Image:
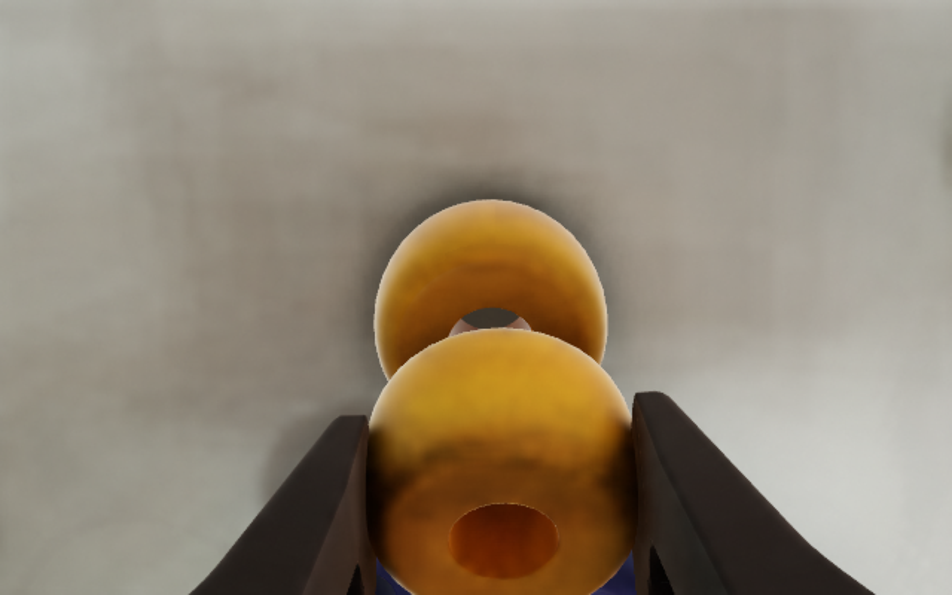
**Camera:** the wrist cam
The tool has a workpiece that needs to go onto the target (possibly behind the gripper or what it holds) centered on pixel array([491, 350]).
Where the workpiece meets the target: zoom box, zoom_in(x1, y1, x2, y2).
zoom_in(310, 85, 820, 595)
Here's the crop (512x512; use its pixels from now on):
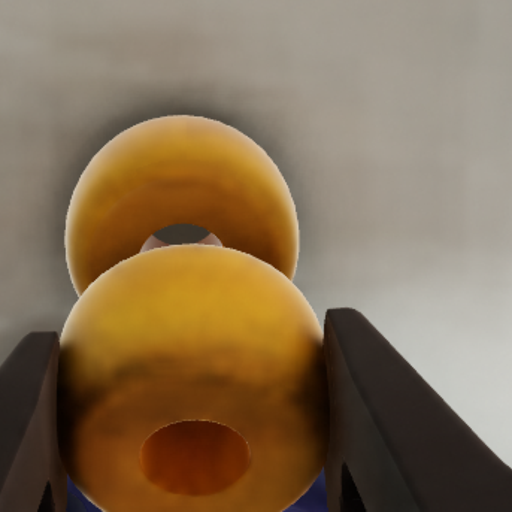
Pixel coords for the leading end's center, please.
(190, 329)
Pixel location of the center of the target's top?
(182, 266)
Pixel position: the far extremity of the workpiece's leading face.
(194, 413)
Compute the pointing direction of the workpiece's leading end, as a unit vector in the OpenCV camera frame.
[-0.01, -0.59, 0.81]
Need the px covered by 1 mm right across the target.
8.6
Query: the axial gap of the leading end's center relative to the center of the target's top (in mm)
10.5
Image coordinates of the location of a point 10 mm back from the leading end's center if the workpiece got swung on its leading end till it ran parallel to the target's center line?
(192, 376)
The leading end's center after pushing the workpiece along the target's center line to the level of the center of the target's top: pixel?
(188, 288)
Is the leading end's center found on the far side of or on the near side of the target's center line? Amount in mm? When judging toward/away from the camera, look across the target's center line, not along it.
2.8 mm to the far side
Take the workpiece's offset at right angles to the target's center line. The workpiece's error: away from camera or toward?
Away from the camera.
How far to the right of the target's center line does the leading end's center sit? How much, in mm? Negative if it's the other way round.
0.6
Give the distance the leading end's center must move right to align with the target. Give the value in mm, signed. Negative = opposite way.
-0.6
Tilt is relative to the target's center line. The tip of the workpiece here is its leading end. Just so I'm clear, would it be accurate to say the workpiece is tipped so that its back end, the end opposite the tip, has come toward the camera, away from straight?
No
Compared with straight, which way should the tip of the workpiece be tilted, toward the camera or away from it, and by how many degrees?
Away from the camera, 14°
